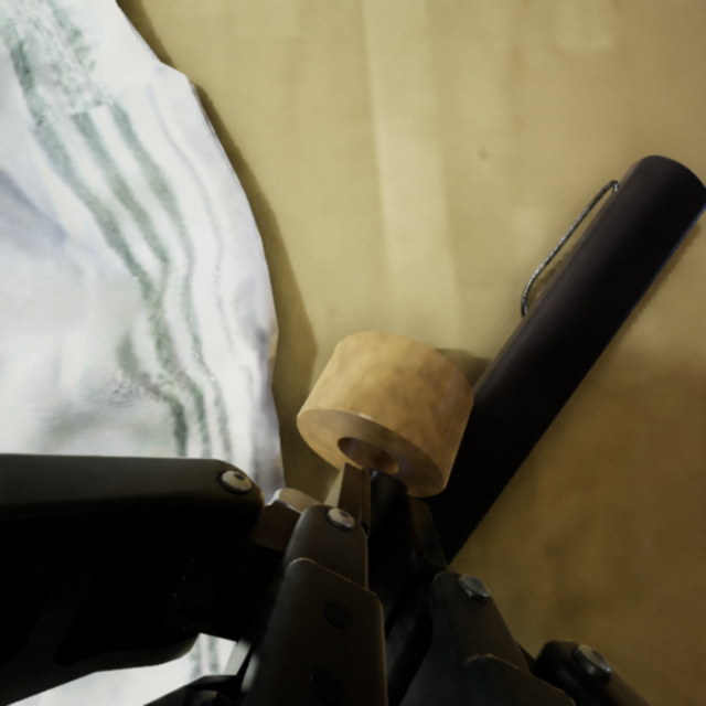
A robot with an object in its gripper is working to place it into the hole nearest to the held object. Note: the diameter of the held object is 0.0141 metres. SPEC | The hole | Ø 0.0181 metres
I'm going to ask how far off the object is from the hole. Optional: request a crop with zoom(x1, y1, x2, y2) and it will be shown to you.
zoom(300, 400, 490, 590)
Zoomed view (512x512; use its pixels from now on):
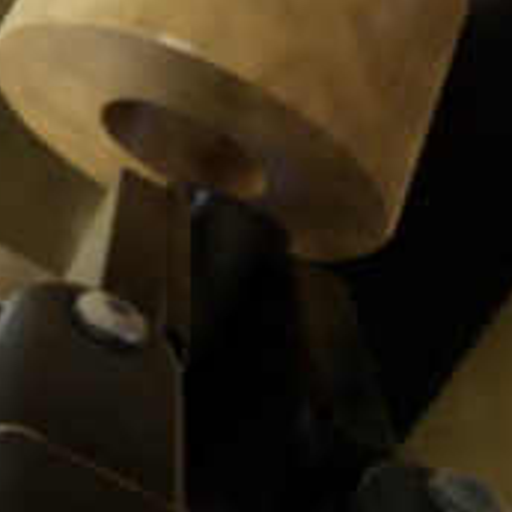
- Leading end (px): (233, 205)
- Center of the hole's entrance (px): (181, 150)
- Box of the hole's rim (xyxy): [100, 99, 265, 198]
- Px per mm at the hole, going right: 10.0
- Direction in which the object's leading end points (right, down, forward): [0.41, -0.80, 0.43]
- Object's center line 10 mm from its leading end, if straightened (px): (195, 297)
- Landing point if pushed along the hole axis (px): (240, 188)
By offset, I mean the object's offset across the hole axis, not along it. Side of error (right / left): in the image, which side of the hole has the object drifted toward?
Right
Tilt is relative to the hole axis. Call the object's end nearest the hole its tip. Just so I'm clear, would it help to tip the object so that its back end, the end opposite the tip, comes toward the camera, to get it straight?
Yes
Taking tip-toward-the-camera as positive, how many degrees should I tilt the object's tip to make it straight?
-7 degrees
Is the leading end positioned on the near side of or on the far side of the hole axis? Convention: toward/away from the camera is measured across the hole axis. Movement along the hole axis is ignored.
Far side
